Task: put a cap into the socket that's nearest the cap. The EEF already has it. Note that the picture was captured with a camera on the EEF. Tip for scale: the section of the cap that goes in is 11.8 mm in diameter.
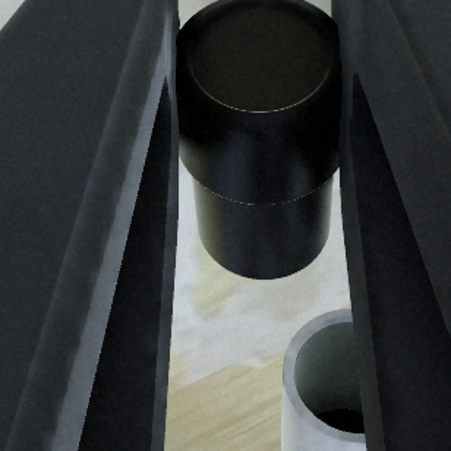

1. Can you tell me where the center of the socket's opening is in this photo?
(356, 372)

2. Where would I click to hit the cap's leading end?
(263, 223)

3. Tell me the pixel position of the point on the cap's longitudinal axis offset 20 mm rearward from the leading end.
(260, 86)

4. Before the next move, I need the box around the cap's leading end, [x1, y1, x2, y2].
[197, 167, 330, 283]

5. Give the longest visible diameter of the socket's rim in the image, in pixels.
129 px

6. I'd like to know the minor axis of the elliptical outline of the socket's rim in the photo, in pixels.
113 px

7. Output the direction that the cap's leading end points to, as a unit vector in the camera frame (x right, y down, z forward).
[0.08, 0.65, 0.76]

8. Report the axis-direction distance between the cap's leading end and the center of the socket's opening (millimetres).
16.9 mm

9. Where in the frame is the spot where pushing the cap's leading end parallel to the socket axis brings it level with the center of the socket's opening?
(263, 322)

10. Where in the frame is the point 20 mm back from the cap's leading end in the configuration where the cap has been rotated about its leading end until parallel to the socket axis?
(262, 71)

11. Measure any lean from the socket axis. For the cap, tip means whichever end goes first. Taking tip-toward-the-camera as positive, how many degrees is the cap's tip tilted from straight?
-4 degrees

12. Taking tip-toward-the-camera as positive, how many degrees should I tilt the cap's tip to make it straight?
4 degrees

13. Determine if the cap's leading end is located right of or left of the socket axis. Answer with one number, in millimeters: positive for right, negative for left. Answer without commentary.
-9.2

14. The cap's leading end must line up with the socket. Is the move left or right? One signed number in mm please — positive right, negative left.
9.2

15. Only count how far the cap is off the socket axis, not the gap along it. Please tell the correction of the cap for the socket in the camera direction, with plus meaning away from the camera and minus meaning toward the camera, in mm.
-4.5 mm
